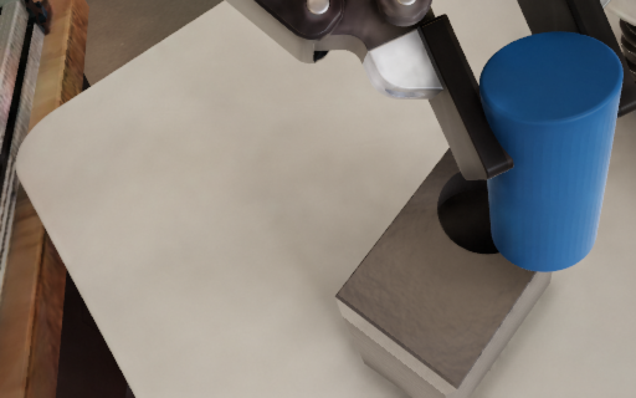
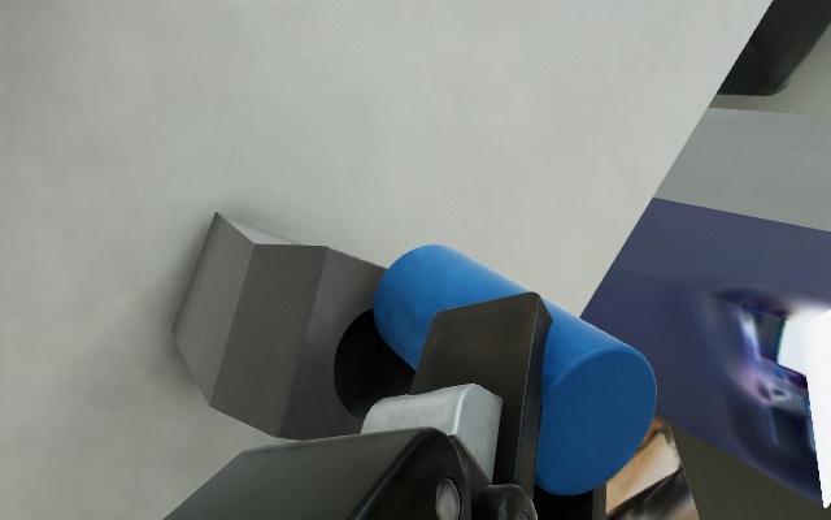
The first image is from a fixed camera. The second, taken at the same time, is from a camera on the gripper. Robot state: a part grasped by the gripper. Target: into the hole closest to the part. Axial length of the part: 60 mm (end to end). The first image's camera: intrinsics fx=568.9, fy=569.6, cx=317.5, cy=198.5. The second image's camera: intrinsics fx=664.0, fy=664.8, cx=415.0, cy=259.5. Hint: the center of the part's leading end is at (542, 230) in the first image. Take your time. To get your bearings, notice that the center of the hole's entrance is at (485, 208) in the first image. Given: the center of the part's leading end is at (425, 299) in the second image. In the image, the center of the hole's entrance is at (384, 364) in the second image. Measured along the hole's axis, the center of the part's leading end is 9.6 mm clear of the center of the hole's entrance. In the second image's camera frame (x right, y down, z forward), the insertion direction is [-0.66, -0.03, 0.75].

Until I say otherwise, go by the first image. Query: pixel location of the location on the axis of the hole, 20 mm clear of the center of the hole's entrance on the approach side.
(496, 183)
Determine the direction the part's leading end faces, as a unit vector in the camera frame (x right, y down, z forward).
[0.28, 0.60, 0.75]
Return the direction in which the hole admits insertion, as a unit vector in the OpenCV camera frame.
[0.11, 0.37, 0.92]
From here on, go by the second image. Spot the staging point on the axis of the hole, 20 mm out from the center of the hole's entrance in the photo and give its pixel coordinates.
(438, 377)
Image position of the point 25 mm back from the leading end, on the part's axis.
(482, 340)
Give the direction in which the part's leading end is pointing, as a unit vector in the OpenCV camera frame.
[-0.47, -0.30, 0.83]
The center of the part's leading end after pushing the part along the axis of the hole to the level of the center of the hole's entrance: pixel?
(400, 296)
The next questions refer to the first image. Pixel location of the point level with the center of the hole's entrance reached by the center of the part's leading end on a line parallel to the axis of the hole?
(534, 239)
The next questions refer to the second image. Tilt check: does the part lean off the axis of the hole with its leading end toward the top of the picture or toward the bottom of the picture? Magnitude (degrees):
18 degrees up
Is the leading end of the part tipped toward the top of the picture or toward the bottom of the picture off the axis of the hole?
Up
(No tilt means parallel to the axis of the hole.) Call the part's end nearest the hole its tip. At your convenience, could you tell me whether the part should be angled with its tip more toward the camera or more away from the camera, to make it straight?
Toward
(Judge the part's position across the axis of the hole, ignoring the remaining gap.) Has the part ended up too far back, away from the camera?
Yes
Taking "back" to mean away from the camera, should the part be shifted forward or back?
forward
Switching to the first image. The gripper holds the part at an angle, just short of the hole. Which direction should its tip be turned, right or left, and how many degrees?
Left, 10 degrees
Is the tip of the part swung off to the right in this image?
Yes.
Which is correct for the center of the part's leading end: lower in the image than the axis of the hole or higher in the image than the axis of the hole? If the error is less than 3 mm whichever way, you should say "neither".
Lower
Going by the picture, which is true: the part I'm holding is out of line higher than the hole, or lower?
lower
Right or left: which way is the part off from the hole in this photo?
It's off to the right.
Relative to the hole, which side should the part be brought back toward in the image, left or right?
Left
